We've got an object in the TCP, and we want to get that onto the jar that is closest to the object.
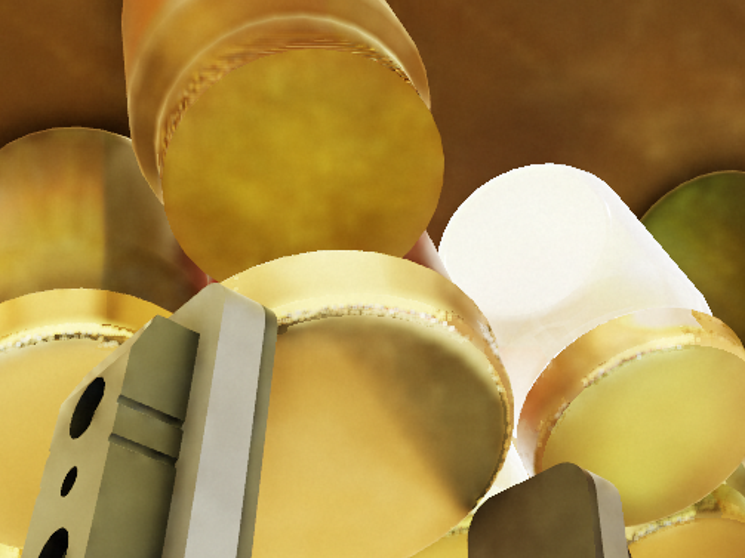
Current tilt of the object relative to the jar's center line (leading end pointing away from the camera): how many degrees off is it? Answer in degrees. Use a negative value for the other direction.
-0.4

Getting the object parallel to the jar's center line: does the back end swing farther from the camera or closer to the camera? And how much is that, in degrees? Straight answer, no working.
0.4° closer

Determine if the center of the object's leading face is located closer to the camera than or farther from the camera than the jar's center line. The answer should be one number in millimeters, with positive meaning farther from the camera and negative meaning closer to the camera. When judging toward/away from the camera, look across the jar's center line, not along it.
16.4

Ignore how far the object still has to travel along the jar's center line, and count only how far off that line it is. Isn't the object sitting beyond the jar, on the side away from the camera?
Yes

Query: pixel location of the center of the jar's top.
[307, 184]

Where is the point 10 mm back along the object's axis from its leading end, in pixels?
[334, 455]

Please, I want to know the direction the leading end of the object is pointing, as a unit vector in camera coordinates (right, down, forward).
[-0.24, -0.54, 0.81]

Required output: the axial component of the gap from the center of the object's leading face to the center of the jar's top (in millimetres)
30.4

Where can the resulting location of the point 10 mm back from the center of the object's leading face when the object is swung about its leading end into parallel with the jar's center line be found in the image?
[335, 454]

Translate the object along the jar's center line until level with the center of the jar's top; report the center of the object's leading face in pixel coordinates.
[287, 283]
